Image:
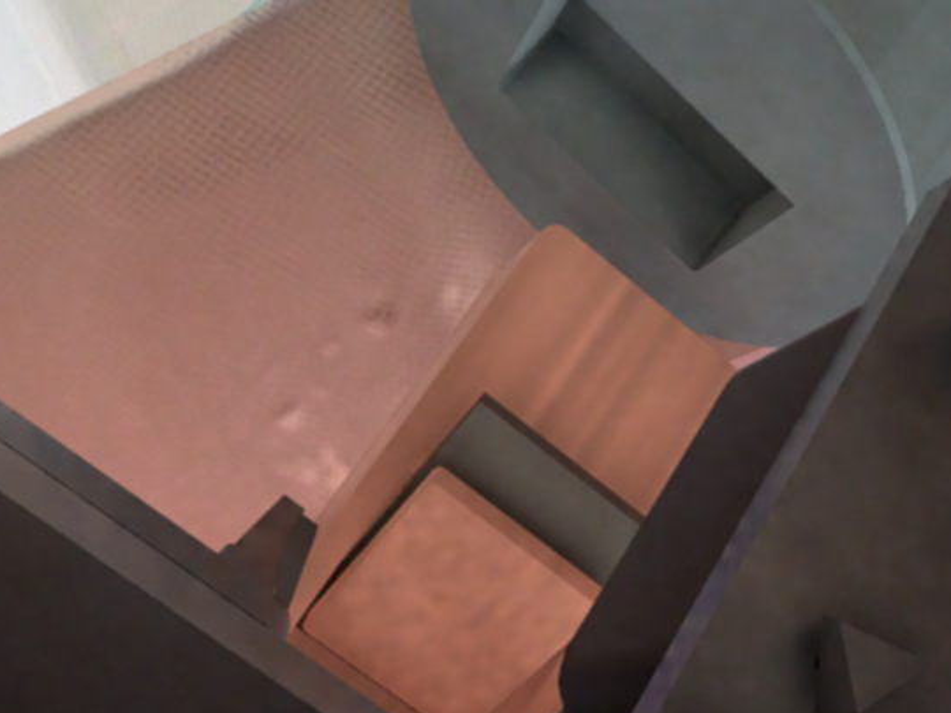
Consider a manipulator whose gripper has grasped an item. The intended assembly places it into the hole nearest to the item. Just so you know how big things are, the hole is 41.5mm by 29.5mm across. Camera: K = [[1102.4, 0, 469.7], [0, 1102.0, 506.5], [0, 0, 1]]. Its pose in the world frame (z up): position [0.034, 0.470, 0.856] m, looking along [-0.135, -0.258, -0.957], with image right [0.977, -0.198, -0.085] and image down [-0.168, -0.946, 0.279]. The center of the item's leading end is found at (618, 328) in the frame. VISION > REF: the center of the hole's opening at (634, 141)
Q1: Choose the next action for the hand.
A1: Tilt the item's tail end 5° to the left, pivoting on its leading end. Move the item 16.2 mm to the left and 21.0 mm nearer to the camera. Then push it straight in.

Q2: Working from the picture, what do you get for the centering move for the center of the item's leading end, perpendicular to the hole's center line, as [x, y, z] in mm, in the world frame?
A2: [-3.2, 19.9, 17.2]

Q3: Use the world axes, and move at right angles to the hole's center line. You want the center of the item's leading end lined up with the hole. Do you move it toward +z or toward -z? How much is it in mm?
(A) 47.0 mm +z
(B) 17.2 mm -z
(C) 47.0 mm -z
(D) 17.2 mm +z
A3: D

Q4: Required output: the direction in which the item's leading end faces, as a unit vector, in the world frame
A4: [0.64, 0.58, -0.51]
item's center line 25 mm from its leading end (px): (533, 454)
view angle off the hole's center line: 58°
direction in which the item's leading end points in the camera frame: [0.55, -0.80, 0.25]
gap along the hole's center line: 13.2 mm
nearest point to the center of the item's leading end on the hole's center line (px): (577, 206)
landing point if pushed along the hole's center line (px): (667, 269)
